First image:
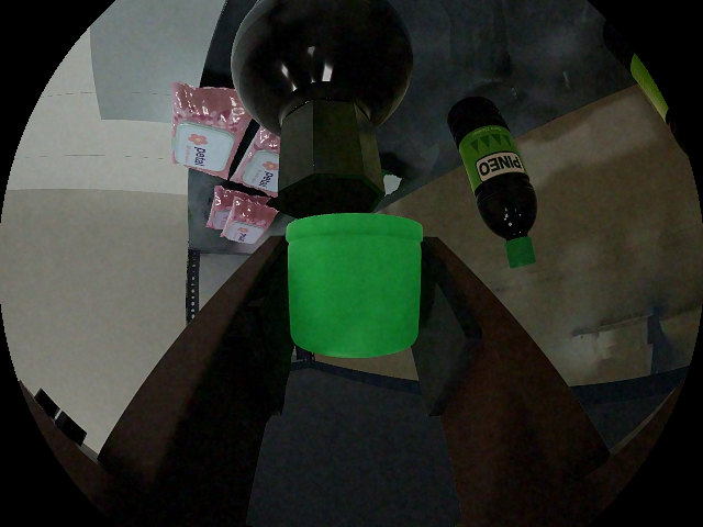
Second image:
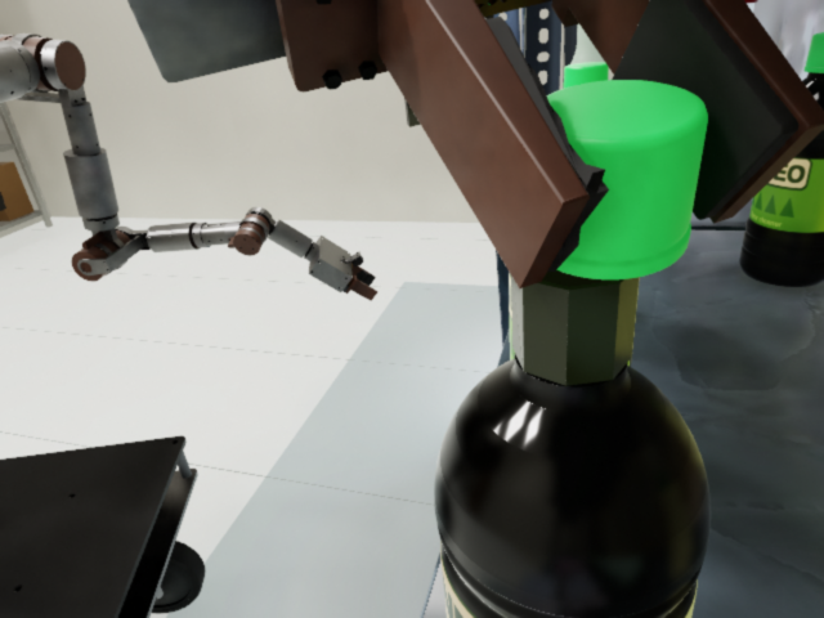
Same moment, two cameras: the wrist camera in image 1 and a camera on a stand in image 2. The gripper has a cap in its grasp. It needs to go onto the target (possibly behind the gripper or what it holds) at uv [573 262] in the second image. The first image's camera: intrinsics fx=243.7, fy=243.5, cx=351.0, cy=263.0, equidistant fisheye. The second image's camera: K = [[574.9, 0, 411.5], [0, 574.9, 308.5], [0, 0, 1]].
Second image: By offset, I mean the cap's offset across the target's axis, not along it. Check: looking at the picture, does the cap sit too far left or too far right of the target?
Too far right

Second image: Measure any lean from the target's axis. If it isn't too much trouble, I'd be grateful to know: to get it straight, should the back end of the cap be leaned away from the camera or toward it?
Away

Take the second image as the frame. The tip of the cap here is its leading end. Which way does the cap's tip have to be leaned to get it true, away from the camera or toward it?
Toward

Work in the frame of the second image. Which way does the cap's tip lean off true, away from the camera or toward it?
Away
